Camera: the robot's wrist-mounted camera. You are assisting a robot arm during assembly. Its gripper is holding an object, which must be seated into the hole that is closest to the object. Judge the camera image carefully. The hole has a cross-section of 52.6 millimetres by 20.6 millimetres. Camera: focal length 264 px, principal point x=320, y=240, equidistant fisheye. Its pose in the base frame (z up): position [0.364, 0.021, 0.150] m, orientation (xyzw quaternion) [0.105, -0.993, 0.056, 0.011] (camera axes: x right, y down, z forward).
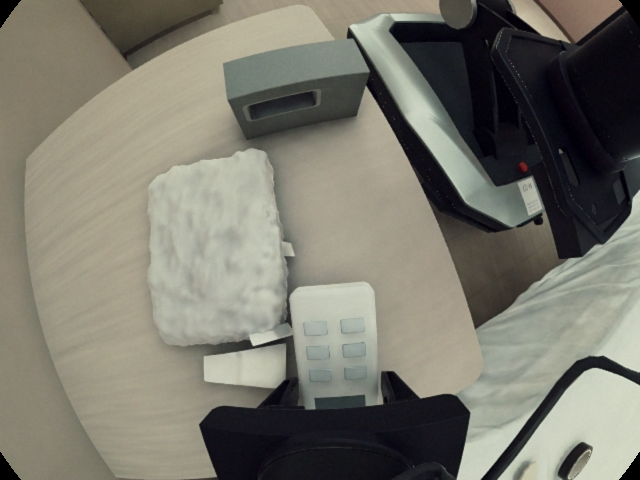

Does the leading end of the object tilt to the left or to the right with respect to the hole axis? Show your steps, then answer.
Leading end at x=331, y=286
50 mm back along its center line: x=337, y=360
If it were straight, that would be at x=350, y=360
The difference has a component of 13.1 px to the left
At about 1.55 px/mm, that's 13.1 / 1.55 = 8.5 mm
Its rear end leans asin(8.5 / 50) = 10° that way, so its leading end points to the right
=> right

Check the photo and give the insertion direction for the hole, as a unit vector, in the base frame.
[0.45, -0.89, 0.00]

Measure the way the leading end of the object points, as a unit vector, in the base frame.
[0.30, -0.95, 0.08]

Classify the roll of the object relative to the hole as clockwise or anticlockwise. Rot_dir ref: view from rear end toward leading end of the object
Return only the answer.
anticlockwise

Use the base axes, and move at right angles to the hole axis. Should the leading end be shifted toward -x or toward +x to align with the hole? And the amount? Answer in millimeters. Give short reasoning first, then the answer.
Move to the right ≈ -0.5 mm, along [-0.89, -0.45, 0.05]
Move away from the viewer ≈ 6.3 mm, along [-0.05, -0.02, -1.00]
x: -0.5 × -0.89 + 6.3 × -0.05 = 0.1 mm
=> +x, 0.1 mm

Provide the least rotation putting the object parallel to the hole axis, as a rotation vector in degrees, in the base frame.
[4, 2, 9]

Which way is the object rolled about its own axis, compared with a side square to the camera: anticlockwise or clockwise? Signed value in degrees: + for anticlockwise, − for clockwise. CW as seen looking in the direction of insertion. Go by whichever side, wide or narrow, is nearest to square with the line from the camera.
2

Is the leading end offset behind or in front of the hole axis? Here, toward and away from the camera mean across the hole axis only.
in front

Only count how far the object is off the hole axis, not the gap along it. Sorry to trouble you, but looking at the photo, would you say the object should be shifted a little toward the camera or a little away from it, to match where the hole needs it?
away

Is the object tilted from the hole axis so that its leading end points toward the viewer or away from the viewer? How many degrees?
toward, 4°

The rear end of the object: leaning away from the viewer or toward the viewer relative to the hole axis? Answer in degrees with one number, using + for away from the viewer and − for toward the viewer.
4
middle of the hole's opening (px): x=282, y=105
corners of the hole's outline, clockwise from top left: x=246, y=106, x=316, y=90, x=316, y=105, x=251, y=120
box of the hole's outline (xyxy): [246, 90, 316, 120]
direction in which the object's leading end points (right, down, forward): [-0.09, -1.00, 0.02]
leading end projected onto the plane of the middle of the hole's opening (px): x=282, y=100
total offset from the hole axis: 6.3 mm
